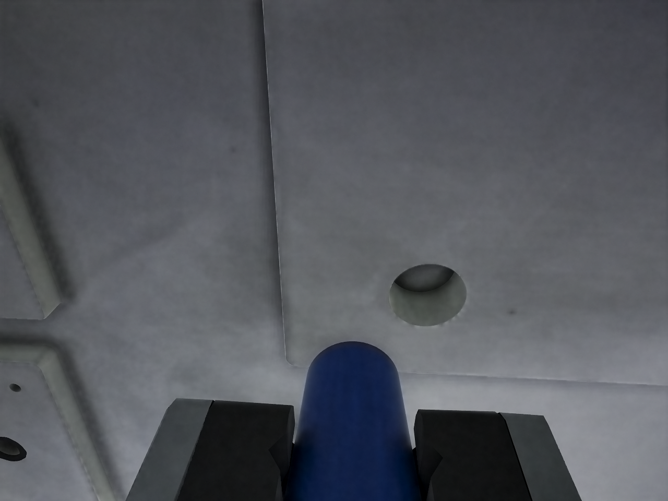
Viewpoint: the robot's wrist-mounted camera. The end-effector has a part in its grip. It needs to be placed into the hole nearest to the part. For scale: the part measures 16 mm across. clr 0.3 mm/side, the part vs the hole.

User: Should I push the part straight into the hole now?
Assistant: Not yet. Swing the part's rear end 3 degrees left and 15 degrees to the far side, pivoting on its leading end. Move the part 15.6 mm right and 2.6 mm to the far side. Then guide it straight in.
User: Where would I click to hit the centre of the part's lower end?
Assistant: (352, 382)
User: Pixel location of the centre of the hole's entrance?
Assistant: (427, 296)
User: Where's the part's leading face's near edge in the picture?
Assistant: (347, 340)
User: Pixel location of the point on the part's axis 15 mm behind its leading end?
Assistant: (352, 439)
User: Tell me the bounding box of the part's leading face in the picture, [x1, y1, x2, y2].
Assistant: [306, 340, 399, 422]
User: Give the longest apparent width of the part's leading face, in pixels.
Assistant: 93
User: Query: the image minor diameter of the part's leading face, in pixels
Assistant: 82
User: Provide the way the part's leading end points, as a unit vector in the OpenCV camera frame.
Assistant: [0.04, -0.27, 0.96]
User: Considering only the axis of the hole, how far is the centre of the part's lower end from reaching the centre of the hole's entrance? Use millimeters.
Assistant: 26.7 mm
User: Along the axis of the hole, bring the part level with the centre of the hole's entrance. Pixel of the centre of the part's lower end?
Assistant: (356, 291)
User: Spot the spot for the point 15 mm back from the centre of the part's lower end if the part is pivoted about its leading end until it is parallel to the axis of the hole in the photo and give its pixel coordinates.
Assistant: (349, 460)
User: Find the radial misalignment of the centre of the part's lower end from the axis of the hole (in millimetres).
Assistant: 15.8
